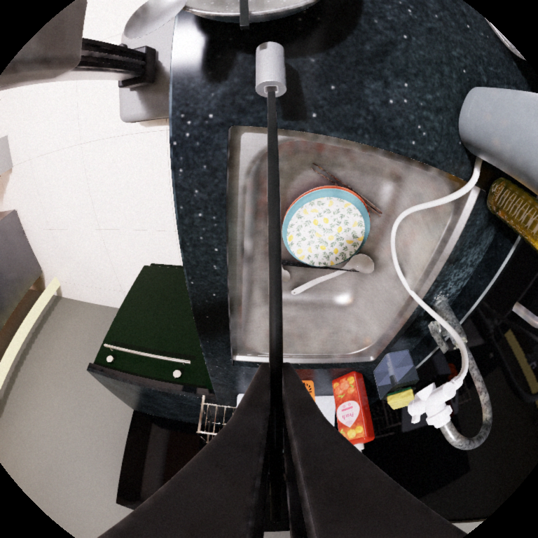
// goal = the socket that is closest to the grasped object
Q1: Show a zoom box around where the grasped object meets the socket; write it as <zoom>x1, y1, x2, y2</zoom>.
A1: <zoom>210, 40, 310, 140</zoom>
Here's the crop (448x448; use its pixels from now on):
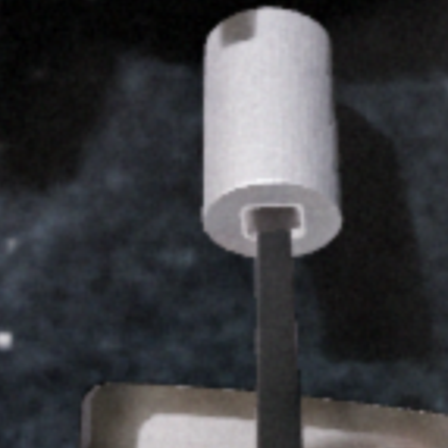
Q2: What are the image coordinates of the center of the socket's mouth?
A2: (272, 222)
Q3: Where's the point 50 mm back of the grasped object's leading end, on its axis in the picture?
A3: (278, 381)
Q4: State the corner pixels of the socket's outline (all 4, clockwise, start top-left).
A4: (243, 208), (298, 205), (301, 235), (248, 238)
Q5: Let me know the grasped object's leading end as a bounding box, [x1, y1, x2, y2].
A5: [255, 227, 292, 258]
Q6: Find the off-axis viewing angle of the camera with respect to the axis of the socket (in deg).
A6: 52°
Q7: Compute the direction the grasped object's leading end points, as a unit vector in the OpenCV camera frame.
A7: [0.00, -0.92, 0.39]
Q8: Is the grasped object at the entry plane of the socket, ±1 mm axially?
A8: no
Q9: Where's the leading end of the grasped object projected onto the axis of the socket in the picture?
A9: (274, 272)
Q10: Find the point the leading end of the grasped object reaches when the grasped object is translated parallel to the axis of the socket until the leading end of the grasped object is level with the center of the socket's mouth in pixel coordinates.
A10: (273, 192)
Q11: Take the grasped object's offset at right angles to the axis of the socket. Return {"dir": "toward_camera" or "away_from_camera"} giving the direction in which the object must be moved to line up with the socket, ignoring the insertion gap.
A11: {"dir": "away_from_camera"}
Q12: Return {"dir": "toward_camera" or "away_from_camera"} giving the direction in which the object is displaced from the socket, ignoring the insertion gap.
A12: {"dir": "toward_camera"}
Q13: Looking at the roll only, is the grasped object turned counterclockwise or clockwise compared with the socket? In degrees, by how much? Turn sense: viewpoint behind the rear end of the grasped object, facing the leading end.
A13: Hard to tell from this view: probably between 14° clockwise and 28° counterclockwise. I'd look again from closer, or from another side.
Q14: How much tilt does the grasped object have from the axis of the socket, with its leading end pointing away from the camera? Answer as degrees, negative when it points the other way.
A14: +30
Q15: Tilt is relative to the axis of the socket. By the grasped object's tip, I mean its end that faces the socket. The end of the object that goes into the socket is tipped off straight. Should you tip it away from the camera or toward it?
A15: toward
